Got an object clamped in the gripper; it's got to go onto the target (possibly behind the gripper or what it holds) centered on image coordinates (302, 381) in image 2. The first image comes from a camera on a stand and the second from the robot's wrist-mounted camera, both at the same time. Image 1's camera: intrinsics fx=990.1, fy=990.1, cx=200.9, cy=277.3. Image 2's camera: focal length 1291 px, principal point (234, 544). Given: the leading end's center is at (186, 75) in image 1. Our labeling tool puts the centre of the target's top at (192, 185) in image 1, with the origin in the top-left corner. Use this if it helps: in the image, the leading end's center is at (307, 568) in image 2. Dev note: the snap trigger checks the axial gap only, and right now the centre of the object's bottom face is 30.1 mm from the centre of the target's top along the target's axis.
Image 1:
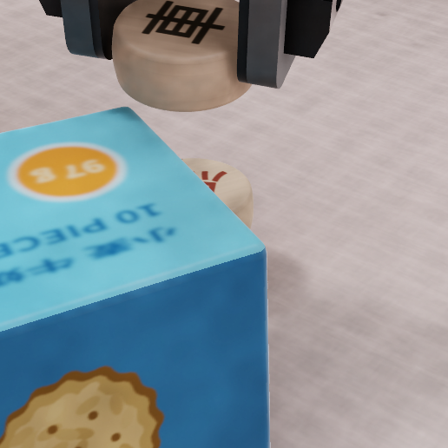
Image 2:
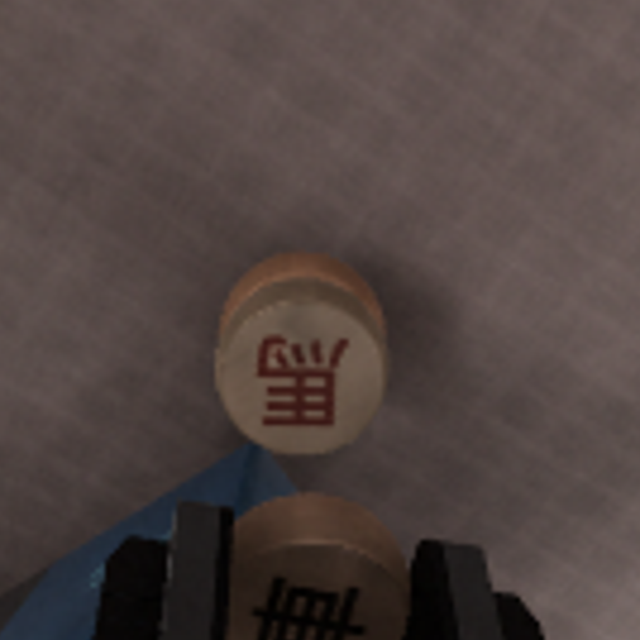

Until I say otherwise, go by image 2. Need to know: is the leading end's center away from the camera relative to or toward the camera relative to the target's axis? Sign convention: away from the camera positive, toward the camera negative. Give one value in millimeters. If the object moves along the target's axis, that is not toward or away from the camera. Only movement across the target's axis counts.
12.9
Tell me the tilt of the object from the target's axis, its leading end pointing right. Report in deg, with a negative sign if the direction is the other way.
0
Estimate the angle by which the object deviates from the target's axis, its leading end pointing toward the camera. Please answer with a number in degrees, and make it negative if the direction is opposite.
7
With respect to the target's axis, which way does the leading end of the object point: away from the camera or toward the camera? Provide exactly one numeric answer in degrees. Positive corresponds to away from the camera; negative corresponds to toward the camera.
-7
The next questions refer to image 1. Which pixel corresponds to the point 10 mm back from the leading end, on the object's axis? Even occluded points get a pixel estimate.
(185, 24)
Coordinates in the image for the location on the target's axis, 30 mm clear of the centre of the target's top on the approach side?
(193, 47)
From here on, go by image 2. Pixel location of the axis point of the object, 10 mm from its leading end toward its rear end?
(309, 619)
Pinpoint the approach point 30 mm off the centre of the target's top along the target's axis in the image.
(306, 478)
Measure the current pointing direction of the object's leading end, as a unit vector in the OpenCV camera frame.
[0.03, -0.60, 0.80]
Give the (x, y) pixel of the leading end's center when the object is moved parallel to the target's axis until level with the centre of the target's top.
(303, 462)
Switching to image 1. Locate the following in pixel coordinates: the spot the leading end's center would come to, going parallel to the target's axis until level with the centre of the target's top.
(186, 219)
